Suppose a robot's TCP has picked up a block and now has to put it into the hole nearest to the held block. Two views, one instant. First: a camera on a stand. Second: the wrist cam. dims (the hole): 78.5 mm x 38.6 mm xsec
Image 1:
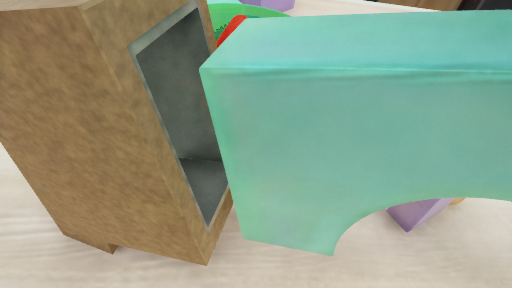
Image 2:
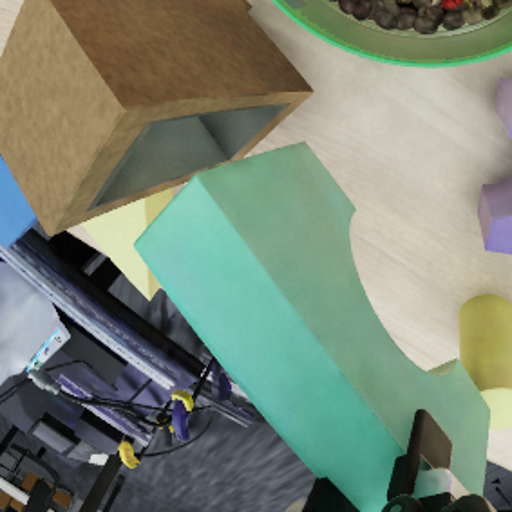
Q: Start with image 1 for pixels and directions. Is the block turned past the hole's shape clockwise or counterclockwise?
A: clockwise
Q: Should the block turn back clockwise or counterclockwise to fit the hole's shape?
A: counterclockwise
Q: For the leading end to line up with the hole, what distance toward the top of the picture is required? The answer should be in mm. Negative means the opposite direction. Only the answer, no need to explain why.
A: 2.9
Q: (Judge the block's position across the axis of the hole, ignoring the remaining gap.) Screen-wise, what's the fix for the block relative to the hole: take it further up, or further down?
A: Take it further up on the screen.
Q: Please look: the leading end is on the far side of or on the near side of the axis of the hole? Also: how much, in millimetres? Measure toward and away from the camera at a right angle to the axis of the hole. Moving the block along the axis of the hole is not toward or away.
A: Far side, 0.2 mm
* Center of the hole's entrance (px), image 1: (203, 128)
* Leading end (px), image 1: (242, 138)
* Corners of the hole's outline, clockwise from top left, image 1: (135, 55), (197, 5), (237, 164), (207, 227)
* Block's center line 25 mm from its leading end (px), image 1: (309, 145)
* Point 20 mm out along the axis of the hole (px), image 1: (252, 132)
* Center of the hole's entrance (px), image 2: (201, 146)
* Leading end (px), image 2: (228, 183)
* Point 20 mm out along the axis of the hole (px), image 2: (233, 189)
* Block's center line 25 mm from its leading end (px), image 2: (269, 238)
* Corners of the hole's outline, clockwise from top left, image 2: (152, 124), (286, 105), (229, 160), (95, 206)
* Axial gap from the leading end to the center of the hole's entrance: 16.4 mm
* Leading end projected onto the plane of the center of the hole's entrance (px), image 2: (202, 148)
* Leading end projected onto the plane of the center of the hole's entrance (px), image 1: (202, 135)
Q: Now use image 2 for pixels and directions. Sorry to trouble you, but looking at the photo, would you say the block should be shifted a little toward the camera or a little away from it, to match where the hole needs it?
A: toward
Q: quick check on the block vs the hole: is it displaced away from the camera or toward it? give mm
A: away from the camera, 2.9 mm
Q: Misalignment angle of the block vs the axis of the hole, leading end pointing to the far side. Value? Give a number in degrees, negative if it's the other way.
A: -1
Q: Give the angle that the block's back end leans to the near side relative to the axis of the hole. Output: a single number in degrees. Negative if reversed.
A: -1
